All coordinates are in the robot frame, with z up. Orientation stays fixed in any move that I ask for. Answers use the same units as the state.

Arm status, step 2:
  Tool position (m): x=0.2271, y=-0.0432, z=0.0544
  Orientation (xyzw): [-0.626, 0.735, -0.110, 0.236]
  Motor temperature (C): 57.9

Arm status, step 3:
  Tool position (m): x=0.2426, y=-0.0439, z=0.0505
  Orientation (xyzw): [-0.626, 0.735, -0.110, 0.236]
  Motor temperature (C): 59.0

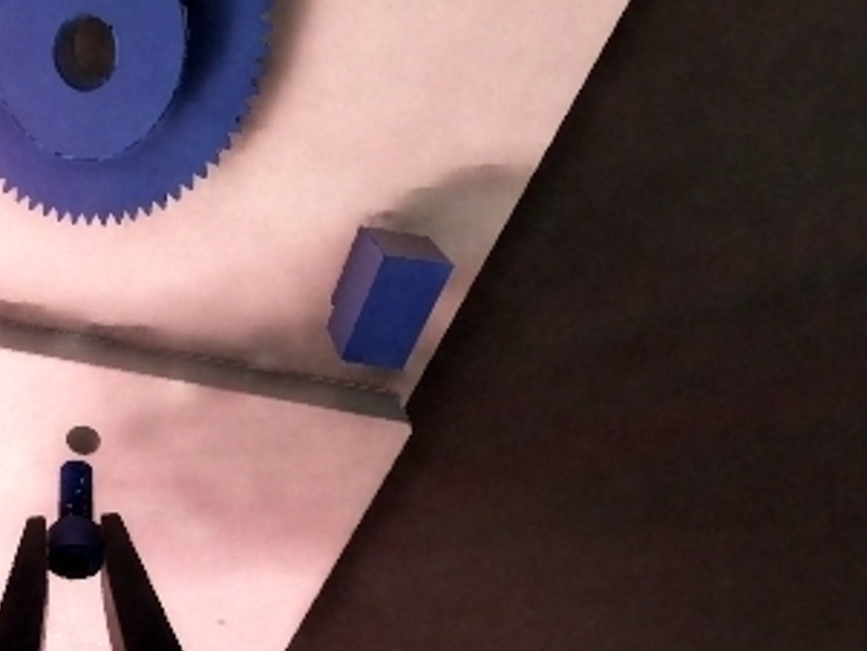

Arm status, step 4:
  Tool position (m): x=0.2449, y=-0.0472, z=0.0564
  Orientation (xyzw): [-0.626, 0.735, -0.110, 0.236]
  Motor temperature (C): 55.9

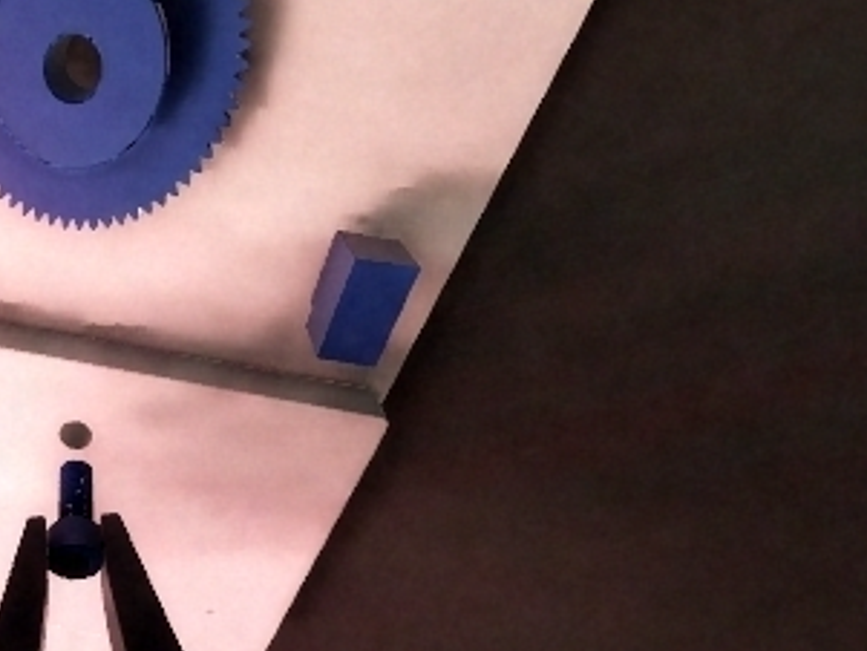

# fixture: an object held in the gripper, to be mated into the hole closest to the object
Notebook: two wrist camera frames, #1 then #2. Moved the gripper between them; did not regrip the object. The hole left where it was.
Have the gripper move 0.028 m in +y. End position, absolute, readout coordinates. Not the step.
x=0.2449, y=-0.0192, z=0.0564

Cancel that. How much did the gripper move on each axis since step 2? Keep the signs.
x=0.0178, y=-0.0040, z=0.0020

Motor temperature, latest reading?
55.9 C
